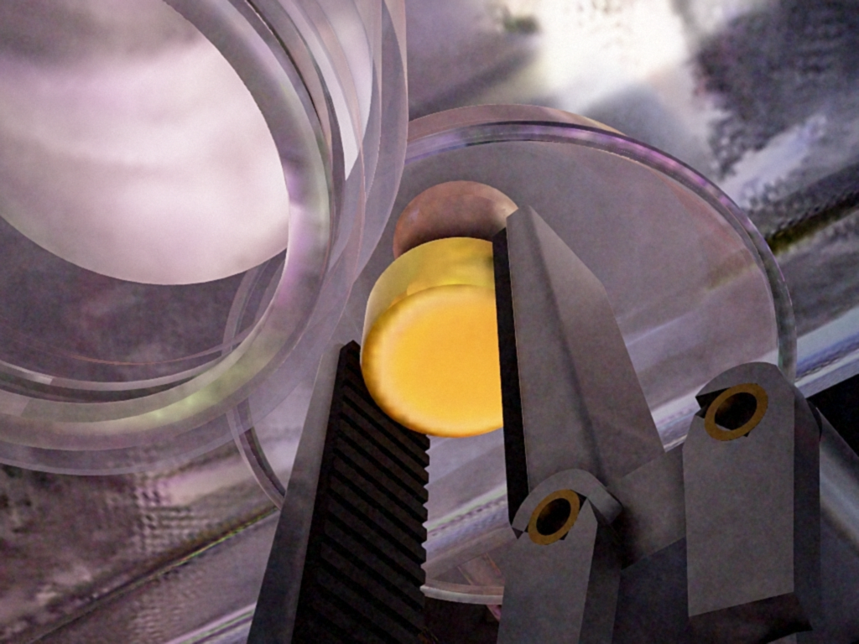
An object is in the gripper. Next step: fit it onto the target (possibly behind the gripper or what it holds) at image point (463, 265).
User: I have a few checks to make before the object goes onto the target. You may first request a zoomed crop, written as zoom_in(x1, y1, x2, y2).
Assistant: zoom_in(310, 180, 590, 460)
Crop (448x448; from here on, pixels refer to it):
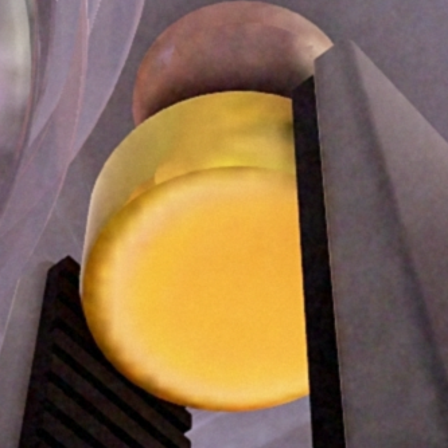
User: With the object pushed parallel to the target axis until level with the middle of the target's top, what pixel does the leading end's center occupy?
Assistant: (232, 192)
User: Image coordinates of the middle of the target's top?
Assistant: (244, 136)
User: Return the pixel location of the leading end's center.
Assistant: (234, 217)
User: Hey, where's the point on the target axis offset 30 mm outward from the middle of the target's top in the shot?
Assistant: (259, 279)
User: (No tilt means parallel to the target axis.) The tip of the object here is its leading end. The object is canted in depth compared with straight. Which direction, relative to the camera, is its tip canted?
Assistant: Toward the camera
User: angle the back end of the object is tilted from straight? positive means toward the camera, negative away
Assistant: -6°
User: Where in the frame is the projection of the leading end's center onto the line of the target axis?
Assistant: (247, 159)
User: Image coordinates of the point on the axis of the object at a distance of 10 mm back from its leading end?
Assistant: (237, 273)
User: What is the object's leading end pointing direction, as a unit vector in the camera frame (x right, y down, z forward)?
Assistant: [-0.02, -0.58, 0.82]
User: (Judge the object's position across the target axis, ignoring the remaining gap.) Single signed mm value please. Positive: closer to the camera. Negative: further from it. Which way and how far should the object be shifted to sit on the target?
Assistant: 7
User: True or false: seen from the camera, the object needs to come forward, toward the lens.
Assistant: True
